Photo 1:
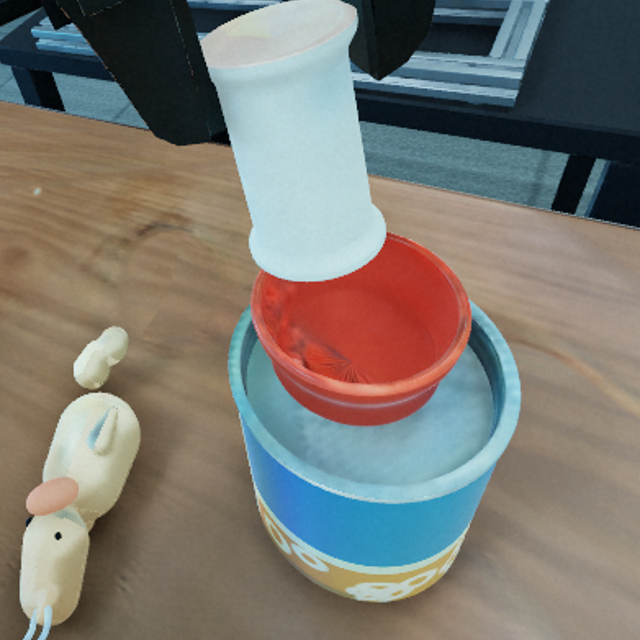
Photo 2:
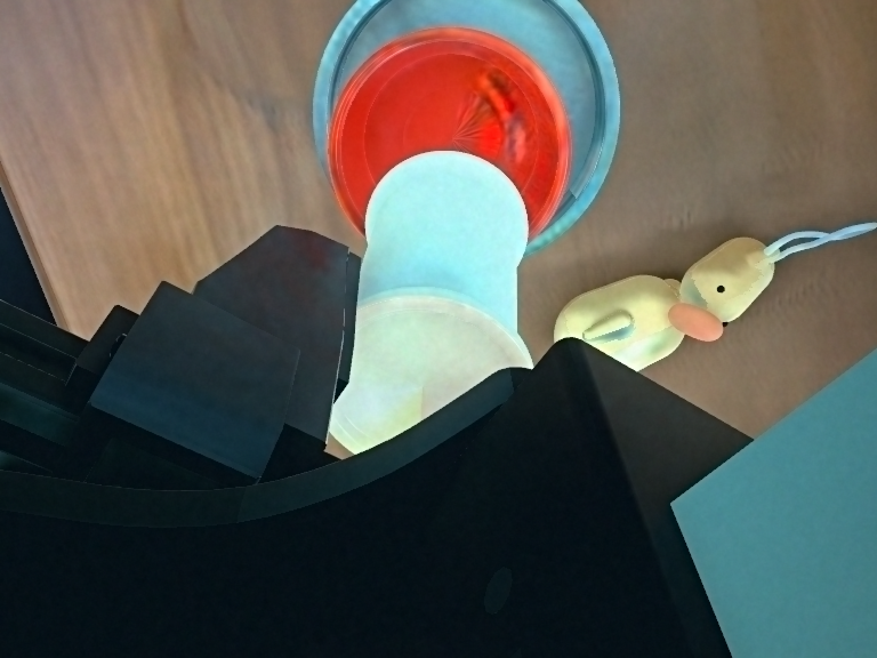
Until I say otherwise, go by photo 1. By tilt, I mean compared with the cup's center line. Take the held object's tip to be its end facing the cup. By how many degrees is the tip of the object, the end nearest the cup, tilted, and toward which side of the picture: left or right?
9° to the right
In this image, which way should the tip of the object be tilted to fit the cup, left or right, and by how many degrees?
Left, 9 degrees
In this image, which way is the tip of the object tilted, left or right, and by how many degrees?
Right, 9 degrees
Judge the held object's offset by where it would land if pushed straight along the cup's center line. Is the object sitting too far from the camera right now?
Yes
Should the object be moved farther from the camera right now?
No
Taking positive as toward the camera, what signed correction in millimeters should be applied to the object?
+5.1 mm
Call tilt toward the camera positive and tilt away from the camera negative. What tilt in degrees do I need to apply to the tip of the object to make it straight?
-8°
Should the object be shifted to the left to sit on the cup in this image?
No
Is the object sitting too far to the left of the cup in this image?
Yes
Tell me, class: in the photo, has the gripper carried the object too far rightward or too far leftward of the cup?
It has carried it too far leftward.
